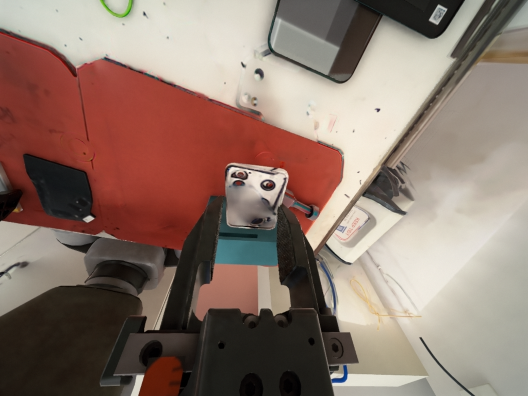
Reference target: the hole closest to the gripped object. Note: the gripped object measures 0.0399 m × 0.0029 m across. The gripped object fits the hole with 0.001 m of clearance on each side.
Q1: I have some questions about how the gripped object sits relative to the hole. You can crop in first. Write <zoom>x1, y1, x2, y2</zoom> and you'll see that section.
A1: <zoom>170, 110, 320, 260</zoom>
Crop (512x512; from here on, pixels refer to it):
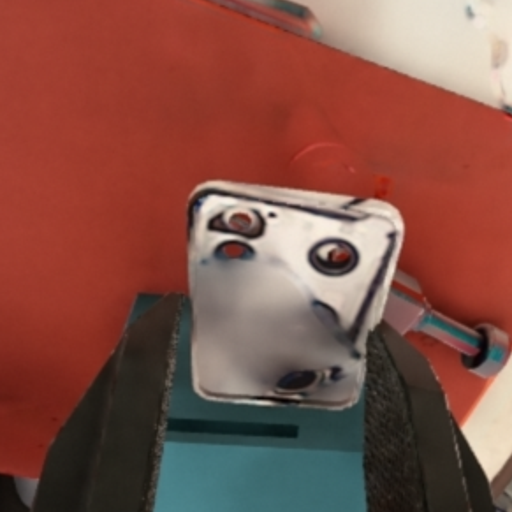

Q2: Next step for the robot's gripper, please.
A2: Swing the gripped object's back end 12° away from the camera, pivoting on its leading end. Shift the gripped object 13.4 mm left and 3.9 mm away from the camera. Then slide it straight in.

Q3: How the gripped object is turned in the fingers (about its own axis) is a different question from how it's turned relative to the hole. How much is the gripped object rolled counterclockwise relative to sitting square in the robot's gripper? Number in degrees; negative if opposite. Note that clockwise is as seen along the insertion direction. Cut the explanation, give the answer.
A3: -3
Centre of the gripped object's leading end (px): [275, 401]
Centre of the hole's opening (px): [220, 427]
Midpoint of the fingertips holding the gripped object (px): [284, 311]
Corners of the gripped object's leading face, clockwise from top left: [203, 391], [347, 401], [347, 411], [201, 400]
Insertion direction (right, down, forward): [-0.13, 0.82, 0.56]
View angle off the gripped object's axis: 35°
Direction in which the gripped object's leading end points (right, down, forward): [-0.13, 0.69, 0.71]
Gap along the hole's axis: 14.3 mm
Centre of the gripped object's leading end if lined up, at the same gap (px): [222, 387]
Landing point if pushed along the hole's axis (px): [270, 441]
